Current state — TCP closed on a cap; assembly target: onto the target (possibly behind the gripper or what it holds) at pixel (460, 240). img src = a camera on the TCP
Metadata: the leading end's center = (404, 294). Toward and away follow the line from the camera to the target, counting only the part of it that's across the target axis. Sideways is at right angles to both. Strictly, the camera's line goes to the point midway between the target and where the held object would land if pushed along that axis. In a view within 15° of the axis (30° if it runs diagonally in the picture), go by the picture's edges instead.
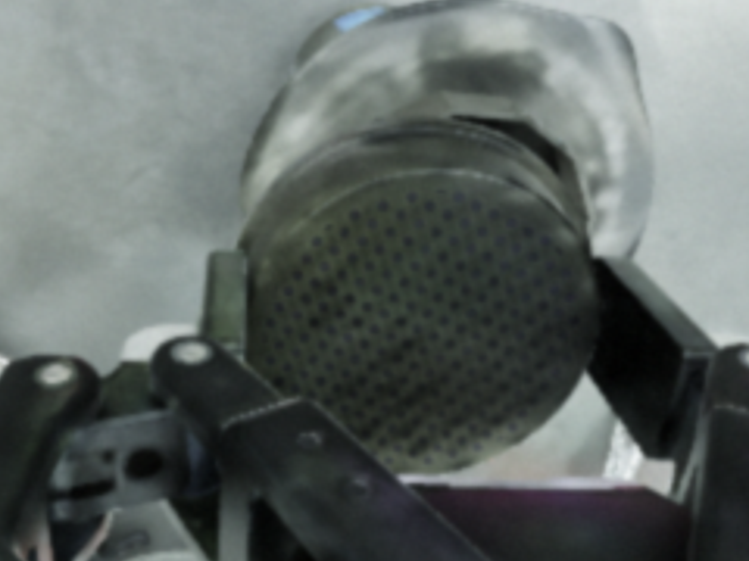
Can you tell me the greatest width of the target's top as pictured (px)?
278 px

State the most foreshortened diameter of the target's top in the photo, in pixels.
232 px

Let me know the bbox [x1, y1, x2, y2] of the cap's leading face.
[226, 116, 584, 438]

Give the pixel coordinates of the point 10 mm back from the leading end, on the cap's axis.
(413, 318)

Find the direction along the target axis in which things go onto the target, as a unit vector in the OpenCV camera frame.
[-0.04, -0.50, 0.86]

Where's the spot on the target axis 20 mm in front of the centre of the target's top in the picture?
(483, 278)

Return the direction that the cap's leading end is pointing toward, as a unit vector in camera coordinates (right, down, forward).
[-0.01, -0.50, 0.87]

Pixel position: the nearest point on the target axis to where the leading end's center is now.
(493, 294)

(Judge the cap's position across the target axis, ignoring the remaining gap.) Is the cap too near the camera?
Yes

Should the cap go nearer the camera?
No

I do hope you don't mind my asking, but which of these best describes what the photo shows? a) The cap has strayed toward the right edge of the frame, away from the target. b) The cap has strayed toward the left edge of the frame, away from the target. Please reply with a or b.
b

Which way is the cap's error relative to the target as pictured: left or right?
Left
